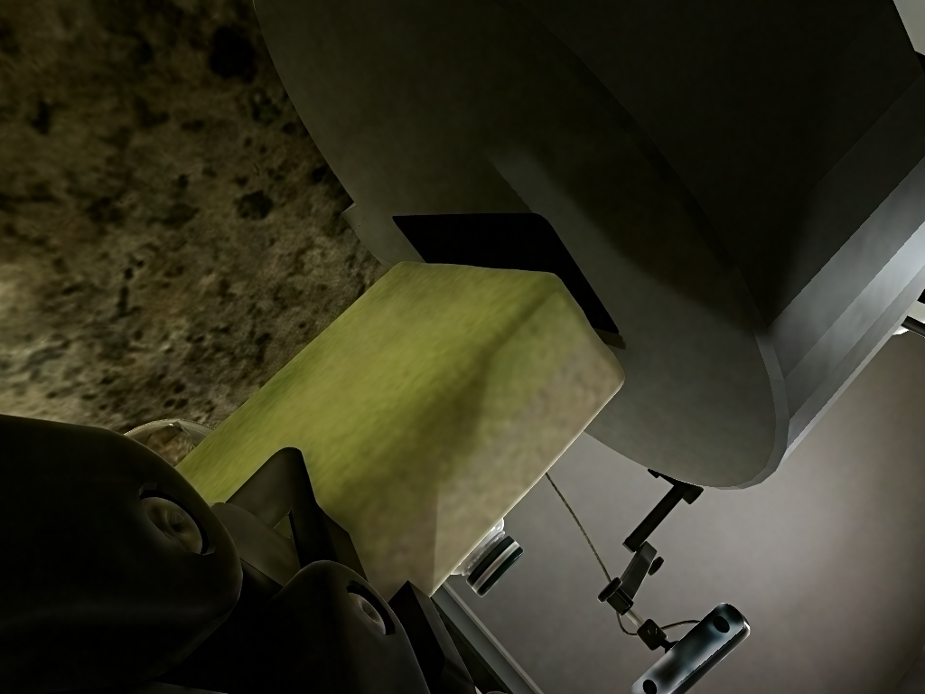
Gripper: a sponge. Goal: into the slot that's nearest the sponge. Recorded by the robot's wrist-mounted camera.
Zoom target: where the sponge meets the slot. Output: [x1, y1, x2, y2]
[150, 0, 690, 540]
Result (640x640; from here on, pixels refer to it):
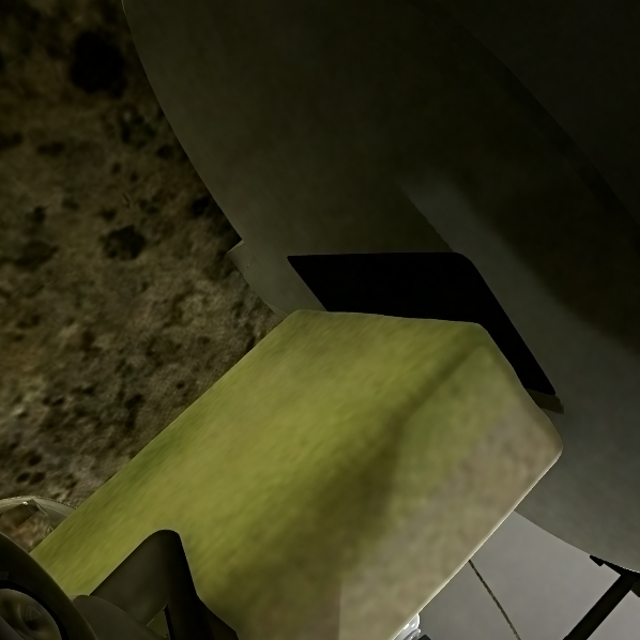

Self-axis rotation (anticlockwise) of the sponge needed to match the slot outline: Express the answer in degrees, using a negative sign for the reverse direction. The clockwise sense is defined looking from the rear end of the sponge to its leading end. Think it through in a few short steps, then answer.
Across its leading end, its midline runs from (366, 307) to (439, 402)
Matched to the slot, that would run from (367, 307) to (438, 402)
So it's rolled about 1° anticlockwise
Answer: -1

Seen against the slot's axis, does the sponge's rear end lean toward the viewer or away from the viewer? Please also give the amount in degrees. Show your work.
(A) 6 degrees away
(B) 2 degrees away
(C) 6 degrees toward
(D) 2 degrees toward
If it were straight, the sponge would be seen about 75° from end-on
It's seen about 73° from end-on
Its rear end leans 75 - 73 = 2° toward the viewer, so its leading end points away from the viewer
Answer: D

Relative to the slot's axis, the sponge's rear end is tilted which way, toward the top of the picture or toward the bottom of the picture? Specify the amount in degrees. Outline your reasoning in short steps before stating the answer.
Leading end at (404, 356)
30 mm back along its center line: (272, 485)
If it were straight, that would be at (271, 484)
The difference has a component of 2.0 px toward the bottom of the picture
At about 6.36 px/mm, that's 2.0 / 6.36 = 0.3 mm
Its rear end leans asin(0.3 / 30) = 1° that way, so its leading end points toward the top of the picture
Answer: Down, 1 degree
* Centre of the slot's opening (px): (388, 309)
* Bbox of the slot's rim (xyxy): [283, 251, 559, 397]
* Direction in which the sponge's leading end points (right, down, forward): [0.70, -0.69, 0.20]
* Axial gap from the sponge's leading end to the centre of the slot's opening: 3.0 mm
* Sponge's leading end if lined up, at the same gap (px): (375, 321)
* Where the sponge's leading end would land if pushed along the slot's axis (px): (417, 344)
